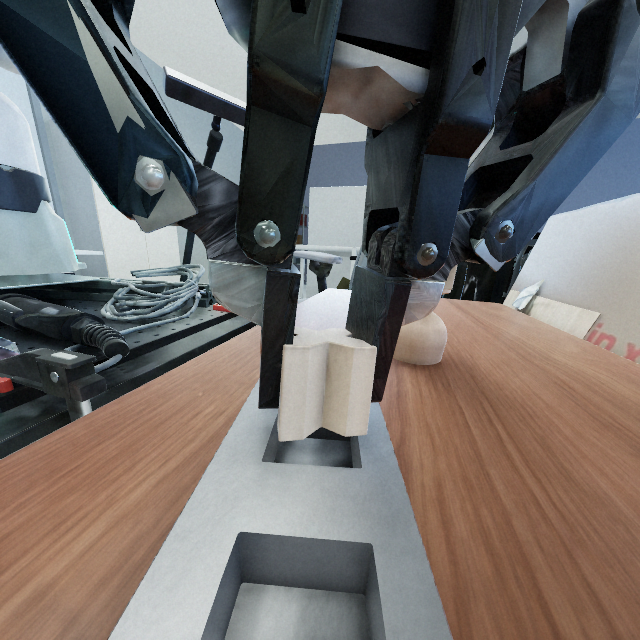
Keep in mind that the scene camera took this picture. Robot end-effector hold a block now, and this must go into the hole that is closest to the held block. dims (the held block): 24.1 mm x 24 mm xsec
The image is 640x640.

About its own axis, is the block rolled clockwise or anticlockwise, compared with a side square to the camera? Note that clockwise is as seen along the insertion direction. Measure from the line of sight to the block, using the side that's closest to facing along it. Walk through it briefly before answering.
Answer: Across its lower end, its midline runs from (276, 416) to (353, 412)
Square to the camera, that would run from (277, 410) to (355, 417)
So it's rolled about 14° anticlockwise
Answer: anticlockwise
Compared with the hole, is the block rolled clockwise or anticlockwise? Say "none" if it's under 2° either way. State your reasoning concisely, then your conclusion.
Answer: Across its lower end, its midline runs from (276, 416) to (353, 412)
Matched to the hole, that would run from (277, 410) to (355, 418)
So it's rolled about 15° anticlockwise
Answer: anticlockwise
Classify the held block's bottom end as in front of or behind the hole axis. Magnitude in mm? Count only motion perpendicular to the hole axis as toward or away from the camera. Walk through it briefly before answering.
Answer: Lower end at (316, 414), hole at (314, 430)
Gap along the axis ≈ 5.4 mm
Pushed straight in, it lands at (315, 429)
Its miss has a component of 1.0 px away from the viewer
Scale that way ≈ 2.26 px/mm
Offset = 1.0 / 2.26 = 0.4 mm
Answer: behind, 0.4 mm
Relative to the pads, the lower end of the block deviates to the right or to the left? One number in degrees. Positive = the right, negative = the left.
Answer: 0
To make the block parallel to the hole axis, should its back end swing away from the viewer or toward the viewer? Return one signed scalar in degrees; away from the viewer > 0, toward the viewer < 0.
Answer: -7
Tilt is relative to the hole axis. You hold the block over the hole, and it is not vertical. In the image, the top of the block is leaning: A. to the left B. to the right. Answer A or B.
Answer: B
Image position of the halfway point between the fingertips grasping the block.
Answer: (315, 386)
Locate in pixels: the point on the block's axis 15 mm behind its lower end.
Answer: (319, 367)
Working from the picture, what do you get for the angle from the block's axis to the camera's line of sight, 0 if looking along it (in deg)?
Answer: 60°
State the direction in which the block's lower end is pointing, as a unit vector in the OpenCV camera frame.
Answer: [-0.08, 0.98, 0.16]
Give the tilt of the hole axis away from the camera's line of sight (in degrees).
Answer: 50°
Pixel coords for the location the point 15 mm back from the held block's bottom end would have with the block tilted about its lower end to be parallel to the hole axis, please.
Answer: (318, 370)
